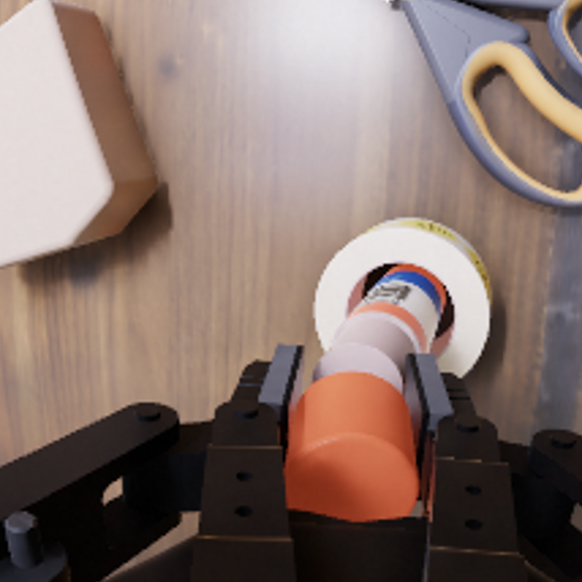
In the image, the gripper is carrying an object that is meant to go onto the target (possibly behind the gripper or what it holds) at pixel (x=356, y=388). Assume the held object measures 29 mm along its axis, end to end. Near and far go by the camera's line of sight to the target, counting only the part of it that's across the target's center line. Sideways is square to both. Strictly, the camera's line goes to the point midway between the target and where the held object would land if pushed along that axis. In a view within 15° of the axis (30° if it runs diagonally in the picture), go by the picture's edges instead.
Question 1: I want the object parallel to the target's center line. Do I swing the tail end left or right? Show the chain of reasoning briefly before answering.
Leading end at x=351, y=422
20 mm back along its center line: x=350, y=469
If it were straight, that would be at x=329, y=462
The difference has a component of 22.1 px right
At about 4.87 px/mm, that's 22.1 / 4.87 = 4.5 mm
Its tail end leans asin(4.5 / 20) = 13° that way, so its leading end points left
Final answer: left
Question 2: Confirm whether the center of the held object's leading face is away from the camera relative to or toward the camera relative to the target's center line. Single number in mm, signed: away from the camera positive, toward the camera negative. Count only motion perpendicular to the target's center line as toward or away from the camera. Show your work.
Leading end at x=351, y=422, target at x=356, y=388
Gap along the axis ≈ 14.3 mm
Pushed straight on, it lands at x=364, y=399
Its miss has a component of 5.7 px away from the camera
Scale that way ≈ 3.58 px/mm
Offset = 5.7 / 3.58 = 1.6 mm
Final answer: +1.6
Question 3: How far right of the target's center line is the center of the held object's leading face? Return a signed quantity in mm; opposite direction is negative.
+3.2
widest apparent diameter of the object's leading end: 117 px
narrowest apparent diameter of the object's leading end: 99 px
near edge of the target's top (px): x=378, y=349
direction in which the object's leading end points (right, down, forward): [0.08, -0.17, 0.98]
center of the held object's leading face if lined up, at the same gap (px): x=343, y=411
